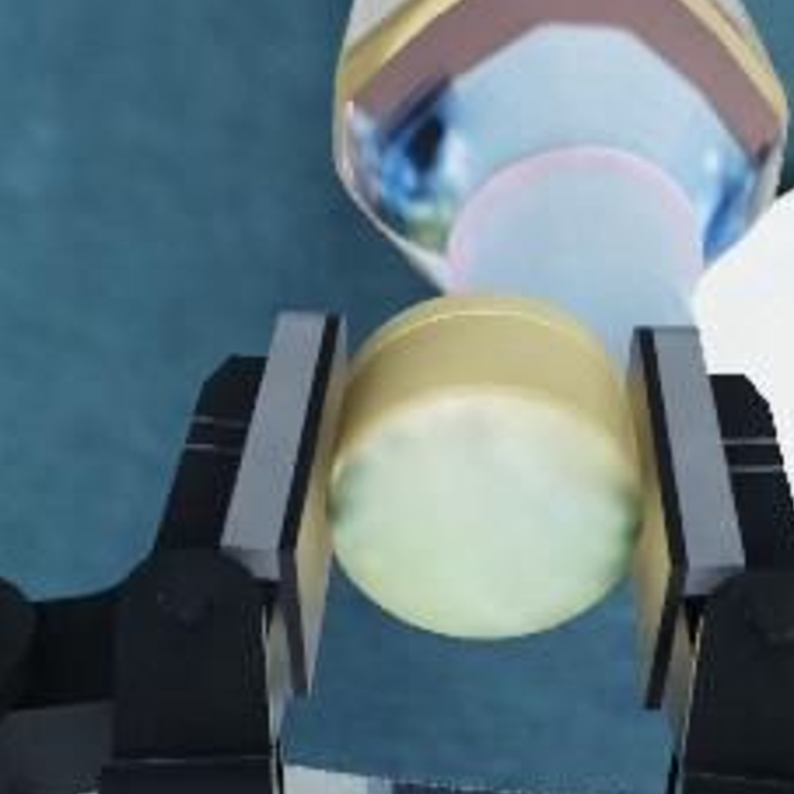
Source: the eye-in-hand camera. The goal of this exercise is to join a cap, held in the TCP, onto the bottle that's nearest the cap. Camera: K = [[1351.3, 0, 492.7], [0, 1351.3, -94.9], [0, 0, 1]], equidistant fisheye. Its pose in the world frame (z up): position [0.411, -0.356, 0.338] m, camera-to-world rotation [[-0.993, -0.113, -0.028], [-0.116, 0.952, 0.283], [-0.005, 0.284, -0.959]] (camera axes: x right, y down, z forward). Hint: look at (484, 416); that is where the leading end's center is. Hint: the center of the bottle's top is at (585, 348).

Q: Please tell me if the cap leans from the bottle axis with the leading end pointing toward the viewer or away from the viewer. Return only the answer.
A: away
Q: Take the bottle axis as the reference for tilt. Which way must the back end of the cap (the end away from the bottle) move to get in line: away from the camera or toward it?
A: Away from the camera
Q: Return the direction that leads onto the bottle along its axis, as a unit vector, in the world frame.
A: [0.00, 0.00, -1.00]
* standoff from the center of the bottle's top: 13.2 mm
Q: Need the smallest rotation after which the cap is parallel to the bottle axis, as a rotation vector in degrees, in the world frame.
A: [-7, 0, 0]
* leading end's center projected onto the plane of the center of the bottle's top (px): (485, 349)
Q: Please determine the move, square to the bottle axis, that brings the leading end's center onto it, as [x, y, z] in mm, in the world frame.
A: [-11.8, -1.5, 0.0]
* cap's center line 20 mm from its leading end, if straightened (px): (482, 537)
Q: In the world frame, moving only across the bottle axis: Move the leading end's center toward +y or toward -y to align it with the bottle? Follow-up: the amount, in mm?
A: -y, 1.5 mm
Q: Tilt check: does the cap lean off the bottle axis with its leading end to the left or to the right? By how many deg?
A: left, 0.6°
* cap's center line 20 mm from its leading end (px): (483, 520)
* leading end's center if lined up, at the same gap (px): (591, 415)
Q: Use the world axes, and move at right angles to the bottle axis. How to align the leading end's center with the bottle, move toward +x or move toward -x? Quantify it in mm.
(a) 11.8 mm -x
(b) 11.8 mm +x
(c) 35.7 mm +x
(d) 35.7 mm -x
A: a
